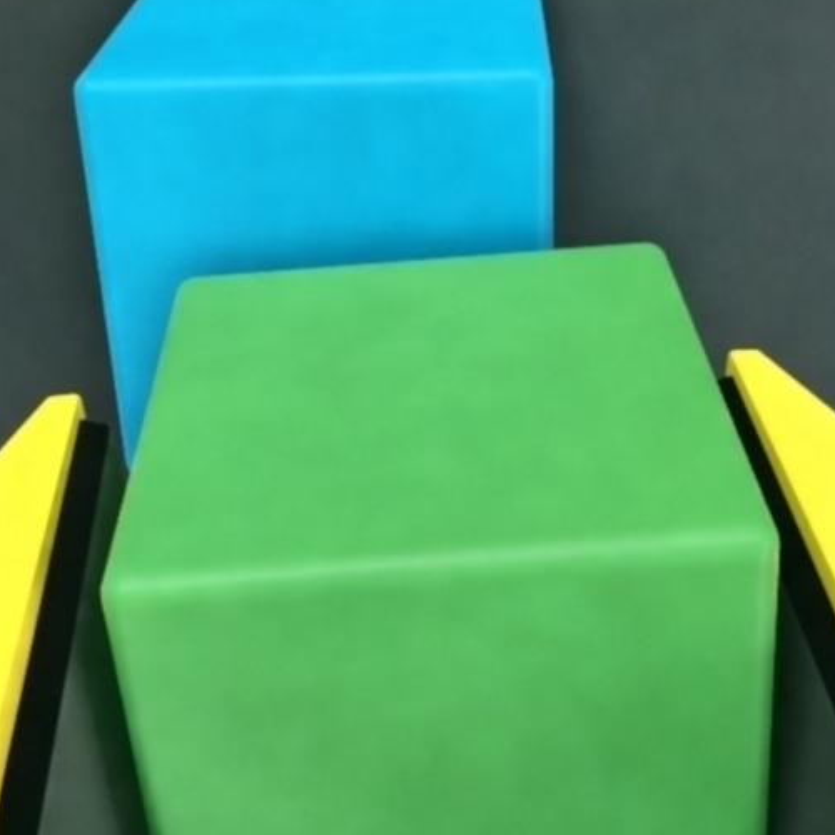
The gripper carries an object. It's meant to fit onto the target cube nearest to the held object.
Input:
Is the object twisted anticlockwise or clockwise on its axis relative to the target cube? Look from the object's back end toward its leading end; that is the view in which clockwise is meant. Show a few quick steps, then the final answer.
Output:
Across its leading end, its midline runs from (208, 474) to (662, 438)
Matched to the target cube, that would run from (207, 468) to (662, 445)
So it's rolled about 2° anticlockwise
=> Anticlockwise
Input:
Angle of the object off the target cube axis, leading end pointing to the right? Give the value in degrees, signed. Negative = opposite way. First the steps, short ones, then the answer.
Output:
Leading end at (435, 456)
20 mm back along its center line: (450, 669)
If it were straight, that would be at (427, 666)
The difference has a component of 23.7 px to the right
At about 18.66 px/mm, that's 23.7 / 18.66 = 1.3 mm
Its back end leans asin(1.3 / 20) = 4° that way, so its leading end points to the left
=> -4
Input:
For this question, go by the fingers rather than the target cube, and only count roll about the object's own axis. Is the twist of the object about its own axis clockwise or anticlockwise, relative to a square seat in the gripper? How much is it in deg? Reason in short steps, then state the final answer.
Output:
Across its leading end, its midline runs from (208, 474) to (662, 438)
Square in the fingers, that would run from (207, 470) to (662, 443)
So it's rolled about 1° anticlockwise
=> 1° anticlockwise
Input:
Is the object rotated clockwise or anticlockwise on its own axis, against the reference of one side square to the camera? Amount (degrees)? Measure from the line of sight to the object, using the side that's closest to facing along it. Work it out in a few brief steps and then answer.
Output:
Across its leading end, its midline runs from (208, 474) to (662, 438)
Square to the camera, that would run from (207, 473) to (662, 440)
So it's rolled about 0°
=> 0°
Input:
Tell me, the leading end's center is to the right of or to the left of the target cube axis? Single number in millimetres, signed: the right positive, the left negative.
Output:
8.5
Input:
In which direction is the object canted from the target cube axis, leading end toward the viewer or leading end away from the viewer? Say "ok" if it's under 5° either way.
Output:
ok
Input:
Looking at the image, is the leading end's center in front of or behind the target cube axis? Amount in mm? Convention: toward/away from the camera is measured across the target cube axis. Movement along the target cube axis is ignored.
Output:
9.0 mm behind
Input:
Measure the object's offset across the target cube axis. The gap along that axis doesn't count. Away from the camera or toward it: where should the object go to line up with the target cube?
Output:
Toward it
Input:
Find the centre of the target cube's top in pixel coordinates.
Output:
(324, 291)
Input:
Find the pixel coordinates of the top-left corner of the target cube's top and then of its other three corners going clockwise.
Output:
(65, 77), (555, 67), (554, 480), (123, 486)
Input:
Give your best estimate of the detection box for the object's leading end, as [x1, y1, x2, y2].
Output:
[176, 235, 662, 652]
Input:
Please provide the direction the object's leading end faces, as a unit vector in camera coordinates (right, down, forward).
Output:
[-0.05, -0.43, 0.90]
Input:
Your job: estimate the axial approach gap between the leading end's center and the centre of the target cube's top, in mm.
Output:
4.4
